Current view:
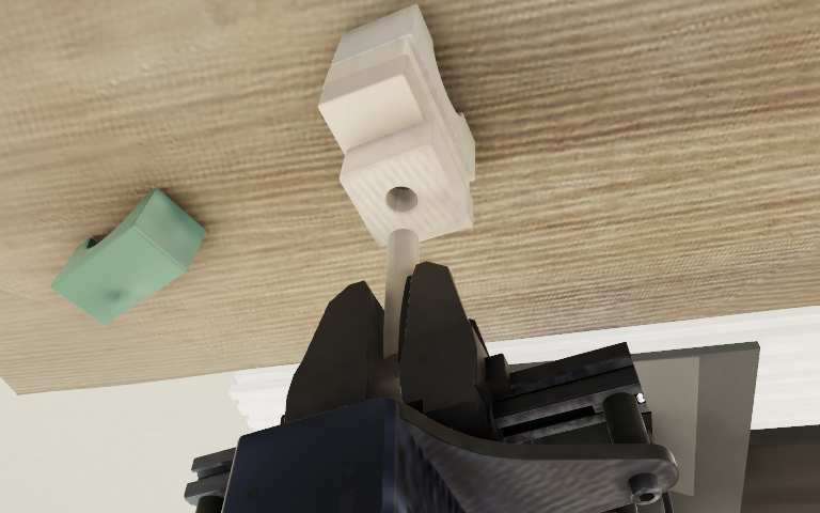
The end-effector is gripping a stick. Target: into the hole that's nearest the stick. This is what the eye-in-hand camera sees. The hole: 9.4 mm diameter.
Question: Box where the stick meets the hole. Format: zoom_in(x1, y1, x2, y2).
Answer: zoom_in(320, 150, 480, 310)
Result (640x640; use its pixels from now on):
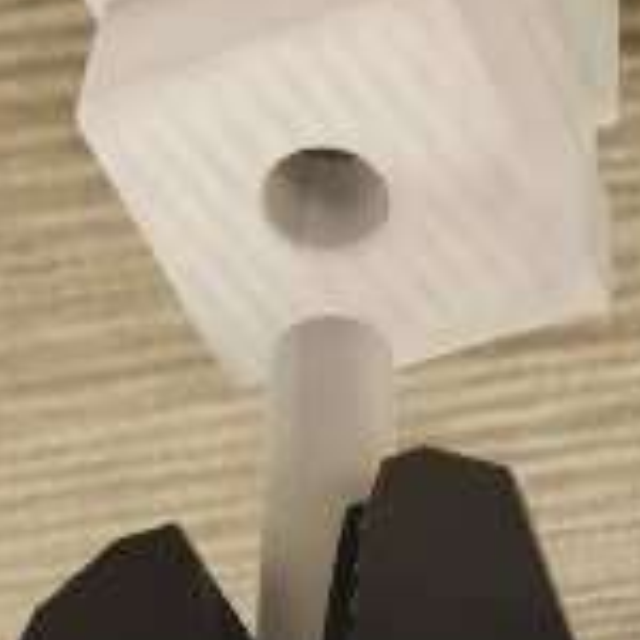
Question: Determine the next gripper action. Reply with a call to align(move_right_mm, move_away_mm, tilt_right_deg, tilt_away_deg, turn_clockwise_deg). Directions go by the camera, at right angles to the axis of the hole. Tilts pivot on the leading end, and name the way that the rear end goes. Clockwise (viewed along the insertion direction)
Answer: align(-2.0, -2.9, -4, 1, 0)
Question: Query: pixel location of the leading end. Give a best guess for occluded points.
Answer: [331, 363]
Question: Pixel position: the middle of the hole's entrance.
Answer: [324, 204]
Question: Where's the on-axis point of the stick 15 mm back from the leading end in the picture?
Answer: [329, 499]
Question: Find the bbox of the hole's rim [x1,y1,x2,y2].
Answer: [261, 152, 386, 255]
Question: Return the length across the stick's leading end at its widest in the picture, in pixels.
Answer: 127 px
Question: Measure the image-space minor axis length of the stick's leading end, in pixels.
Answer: 100 px
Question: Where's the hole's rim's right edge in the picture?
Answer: [387, 212]
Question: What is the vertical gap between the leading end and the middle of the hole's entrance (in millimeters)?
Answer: 15.4 mm
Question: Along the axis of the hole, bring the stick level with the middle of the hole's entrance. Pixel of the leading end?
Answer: [346, 238]
